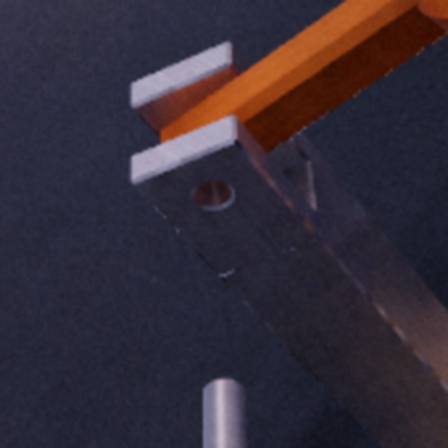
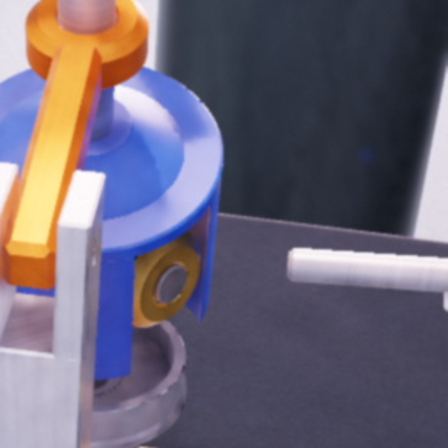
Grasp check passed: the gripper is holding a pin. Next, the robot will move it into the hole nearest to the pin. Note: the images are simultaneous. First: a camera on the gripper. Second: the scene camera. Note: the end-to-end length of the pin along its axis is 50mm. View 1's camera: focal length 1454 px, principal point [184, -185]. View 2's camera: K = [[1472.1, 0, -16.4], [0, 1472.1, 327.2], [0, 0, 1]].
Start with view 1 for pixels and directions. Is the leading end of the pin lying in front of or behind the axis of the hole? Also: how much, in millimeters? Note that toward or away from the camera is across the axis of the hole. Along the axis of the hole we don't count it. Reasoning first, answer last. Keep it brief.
View 1: leading end at [223, 386], hole at [212, 195]
View 2: leading end at [287, 264], hole at [95, 245]
Let g be the gap along the axis, d the offset away from view 1's camera, and s the offset to the right in view 1
s ≈ 0.4 mm
In view 1 it looks 27.0 mm out along the axis: 0.78 g + 0.62 d = 27.0
In view 2 it looks -0.7 mm across the axis (down is positive): 1.0 d - 0.07 s = -0.7
Solving: g = 35.1 mm, d = -0.7 mm
Answer: in front, 0.7 mm
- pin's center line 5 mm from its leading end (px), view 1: [224, 417]
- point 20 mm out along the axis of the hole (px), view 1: [217, 299]
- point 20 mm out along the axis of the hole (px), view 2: [203, 258]
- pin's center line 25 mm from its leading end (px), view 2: [430, 274]
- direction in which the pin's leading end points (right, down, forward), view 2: [-0.98, -0.08, 0.20]
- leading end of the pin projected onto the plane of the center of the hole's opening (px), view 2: [95, 242]
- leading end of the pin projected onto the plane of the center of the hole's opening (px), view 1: [215, 192]

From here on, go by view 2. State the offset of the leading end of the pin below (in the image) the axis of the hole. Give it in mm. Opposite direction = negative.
-0.7
